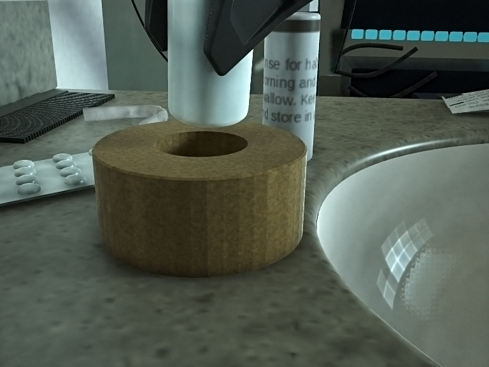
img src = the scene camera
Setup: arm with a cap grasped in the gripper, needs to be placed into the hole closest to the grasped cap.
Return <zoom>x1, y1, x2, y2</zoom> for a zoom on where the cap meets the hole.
<zoom>80, 0, 300, 220</zoom>
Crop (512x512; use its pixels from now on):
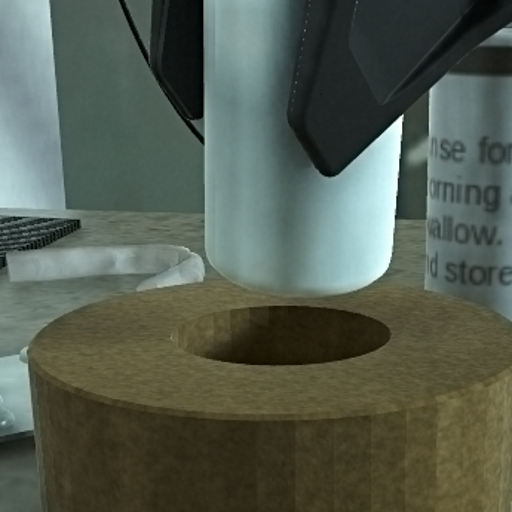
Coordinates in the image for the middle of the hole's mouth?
(282, 333)
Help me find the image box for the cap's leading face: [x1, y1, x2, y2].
[207, 229, 388, 301]
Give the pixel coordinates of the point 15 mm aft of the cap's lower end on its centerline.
(301, 174)
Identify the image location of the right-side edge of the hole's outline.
(391, 332)
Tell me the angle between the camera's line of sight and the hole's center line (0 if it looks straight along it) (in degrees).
74 deg
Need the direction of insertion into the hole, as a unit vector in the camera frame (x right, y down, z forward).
[-0.01, 0.94, 0.35]
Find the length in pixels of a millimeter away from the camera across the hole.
1.7
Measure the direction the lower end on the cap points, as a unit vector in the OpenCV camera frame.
[-0.07, 0.86, 0.51]
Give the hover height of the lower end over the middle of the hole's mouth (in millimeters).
9 mm
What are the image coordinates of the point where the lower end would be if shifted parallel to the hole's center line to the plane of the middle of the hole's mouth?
(299, 318)
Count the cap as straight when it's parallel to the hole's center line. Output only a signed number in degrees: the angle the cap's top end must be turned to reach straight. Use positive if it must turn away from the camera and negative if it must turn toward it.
11
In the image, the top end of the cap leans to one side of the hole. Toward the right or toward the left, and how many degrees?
Toward the right, 3°
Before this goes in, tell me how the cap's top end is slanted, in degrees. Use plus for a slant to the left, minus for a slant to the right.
-3°
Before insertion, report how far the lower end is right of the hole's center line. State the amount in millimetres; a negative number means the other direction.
3
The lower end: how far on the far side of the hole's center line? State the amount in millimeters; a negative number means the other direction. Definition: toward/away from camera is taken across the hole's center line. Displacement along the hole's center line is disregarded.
9
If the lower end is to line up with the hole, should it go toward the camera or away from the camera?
Toward
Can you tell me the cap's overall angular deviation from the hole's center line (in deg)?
11 deg
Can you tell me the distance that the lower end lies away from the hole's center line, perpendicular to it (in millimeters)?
9 mm
